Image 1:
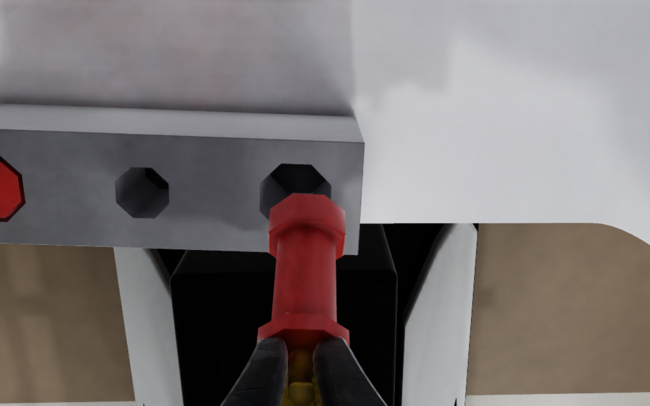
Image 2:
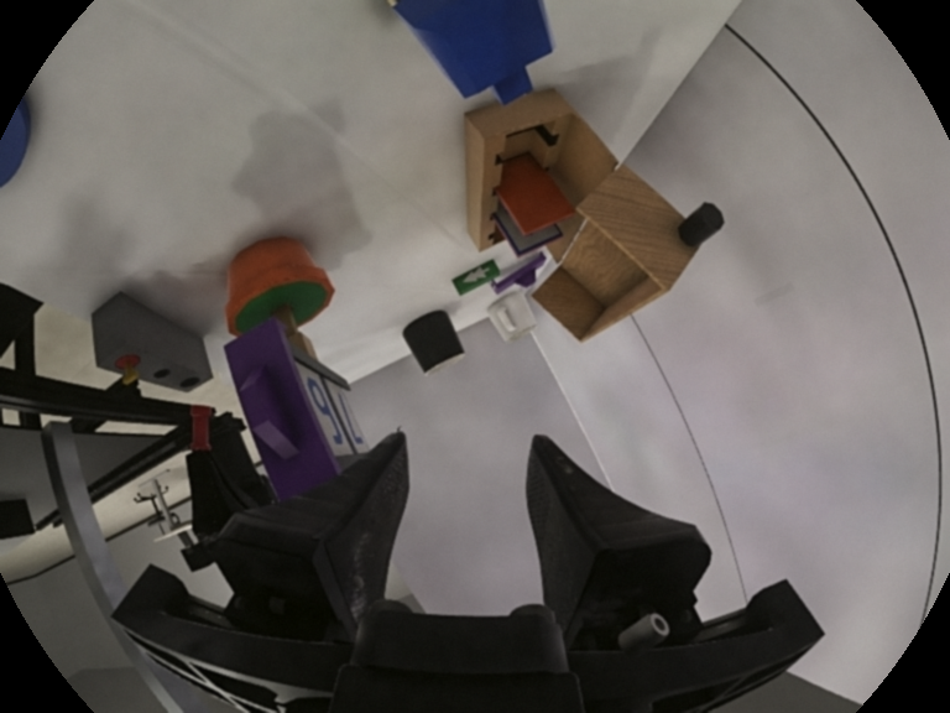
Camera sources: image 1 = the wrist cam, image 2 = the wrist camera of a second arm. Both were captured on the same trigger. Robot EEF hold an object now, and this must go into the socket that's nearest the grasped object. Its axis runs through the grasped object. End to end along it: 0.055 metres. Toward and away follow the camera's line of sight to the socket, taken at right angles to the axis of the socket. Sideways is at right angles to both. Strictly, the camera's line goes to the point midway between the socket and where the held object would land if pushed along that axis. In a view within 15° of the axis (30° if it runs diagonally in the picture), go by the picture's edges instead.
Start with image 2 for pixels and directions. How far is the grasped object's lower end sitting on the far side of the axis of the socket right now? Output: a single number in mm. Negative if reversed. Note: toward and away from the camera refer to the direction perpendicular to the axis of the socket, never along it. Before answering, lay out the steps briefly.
Image 2: leading end at x=201, y=405, socket at x=190, y=382
Image 1: leading end at x=307, y=217, socket at x=295, y=198
Let g be the gap along the axis, d the offset away from image 2's camera, and s the offset to the right in image 2
s ≈ 4.3 mm
In image 2 it looks 23.3 mm out along the axis: 0.94 g + 0.35 d = 23.3
In image 1 it looks 3.8 mm across the axis (right is positive): 0.92 d + 0.4 s = 3.8
Solving: g = 23.9 mm, d = 2.3 mm
So: 2.3
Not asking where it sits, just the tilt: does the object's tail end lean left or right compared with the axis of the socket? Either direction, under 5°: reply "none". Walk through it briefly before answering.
Leading end at x=201, y=405
30 mm back along its center line: x=200, y=438
If it were straight, that would be at x=211, y=435
The difference has a component of 11.2 px left
At about 0.99 px/mm, that's 11.2 / 0.99 = 11.3 mm
Its tail end leans asin(11.3 / 30) = 22° that way, so its leading end points right
So: Left
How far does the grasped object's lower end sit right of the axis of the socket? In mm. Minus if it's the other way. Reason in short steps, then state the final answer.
Leading end at x=201, y=405, socket at x=190, y=382
Gap along the axis ≈ 24.1 mm
Pushed straight in, it lands at x=194, y=381
Its miss has a component of 4.2 px right
Scale that way ≈ 0.97 px/mm
Offset = 4.2 / 0.97 = 4.3 mm
So: 4.3
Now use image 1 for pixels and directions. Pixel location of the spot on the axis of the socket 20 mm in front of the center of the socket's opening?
x=292, y=221
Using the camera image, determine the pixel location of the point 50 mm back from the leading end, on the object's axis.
x=301, y=400
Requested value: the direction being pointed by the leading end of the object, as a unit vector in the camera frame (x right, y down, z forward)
[0.00, -0.70, 0.72]
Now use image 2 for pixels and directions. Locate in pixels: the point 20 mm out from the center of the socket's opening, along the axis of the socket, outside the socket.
x=195, y=402
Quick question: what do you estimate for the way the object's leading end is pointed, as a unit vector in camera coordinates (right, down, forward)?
[-0.04, -0.98, 0.20]
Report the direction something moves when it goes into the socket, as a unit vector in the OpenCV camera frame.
[-0.46, -0.88, 0.11]
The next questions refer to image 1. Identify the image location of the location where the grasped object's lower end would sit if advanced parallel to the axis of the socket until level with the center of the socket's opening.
x=309, y=190
